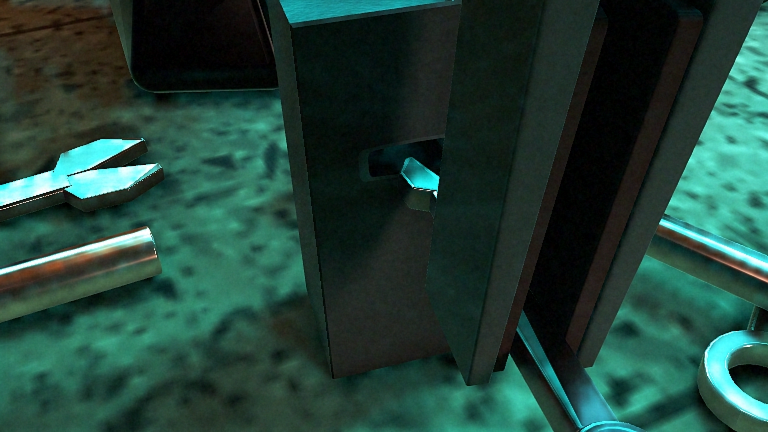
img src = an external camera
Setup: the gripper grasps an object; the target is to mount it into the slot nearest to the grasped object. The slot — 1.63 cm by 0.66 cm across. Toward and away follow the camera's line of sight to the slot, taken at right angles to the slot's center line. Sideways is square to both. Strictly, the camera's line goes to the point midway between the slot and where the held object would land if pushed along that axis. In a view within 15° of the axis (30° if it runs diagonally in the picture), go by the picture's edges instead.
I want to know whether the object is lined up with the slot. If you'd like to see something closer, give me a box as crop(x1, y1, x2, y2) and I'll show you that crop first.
crop(300, 60, 490, 250)
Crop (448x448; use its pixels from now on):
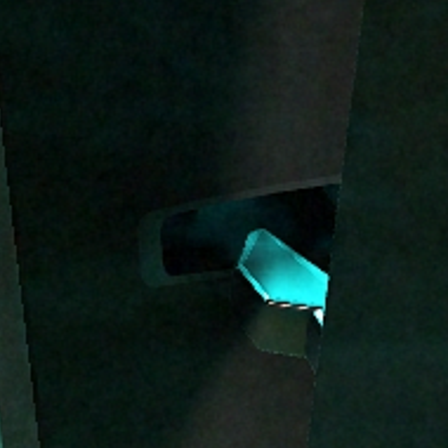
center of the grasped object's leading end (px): (299,247)
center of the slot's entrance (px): (256,230)
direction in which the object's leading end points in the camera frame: [-0.26, -0.56, 0.78]
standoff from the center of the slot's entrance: 0.06 cm
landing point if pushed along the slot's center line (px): (297,243)
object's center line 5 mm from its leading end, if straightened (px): (319,279)
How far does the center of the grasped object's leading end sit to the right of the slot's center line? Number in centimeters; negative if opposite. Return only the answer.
0.23
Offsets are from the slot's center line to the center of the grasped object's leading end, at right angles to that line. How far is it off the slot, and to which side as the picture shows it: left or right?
2.3 mm to the right
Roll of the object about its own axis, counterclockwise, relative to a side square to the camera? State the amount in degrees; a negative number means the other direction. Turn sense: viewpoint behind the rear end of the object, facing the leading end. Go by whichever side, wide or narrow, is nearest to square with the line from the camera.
-32.5
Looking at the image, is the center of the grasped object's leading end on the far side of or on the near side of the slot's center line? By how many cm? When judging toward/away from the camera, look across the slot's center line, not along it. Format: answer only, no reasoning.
0.33 cm to the far side
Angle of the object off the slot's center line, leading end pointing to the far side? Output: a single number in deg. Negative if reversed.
0.9
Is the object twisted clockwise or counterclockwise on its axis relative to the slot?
clockwise
